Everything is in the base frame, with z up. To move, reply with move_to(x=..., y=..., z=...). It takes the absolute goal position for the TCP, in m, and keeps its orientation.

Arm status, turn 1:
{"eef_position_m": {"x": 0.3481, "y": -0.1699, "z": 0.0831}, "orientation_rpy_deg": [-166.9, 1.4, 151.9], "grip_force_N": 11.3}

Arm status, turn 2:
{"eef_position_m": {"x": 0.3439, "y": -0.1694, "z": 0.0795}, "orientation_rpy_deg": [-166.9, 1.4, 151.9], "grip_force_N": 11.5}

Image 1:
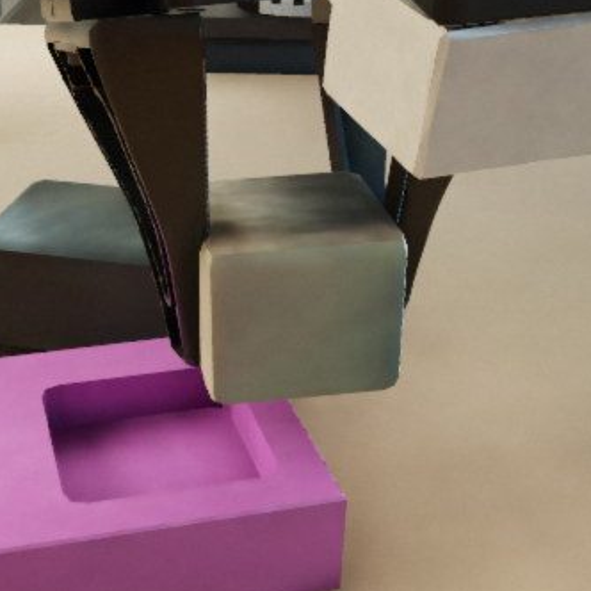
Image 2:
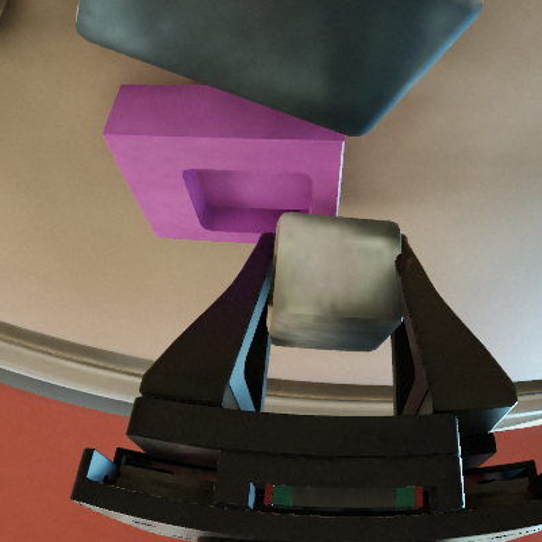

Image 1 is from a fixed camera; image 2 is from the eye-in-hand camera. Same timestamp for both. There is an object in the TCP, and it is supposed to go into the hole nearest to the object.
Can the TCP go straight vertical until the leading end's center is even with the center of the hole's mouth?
move_to(x=0.3439, y=-0.1694, z=0.0656)

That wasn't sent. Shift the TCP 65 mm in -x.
move_to(x=0.2789, y=-0.1694, z=0.0795)
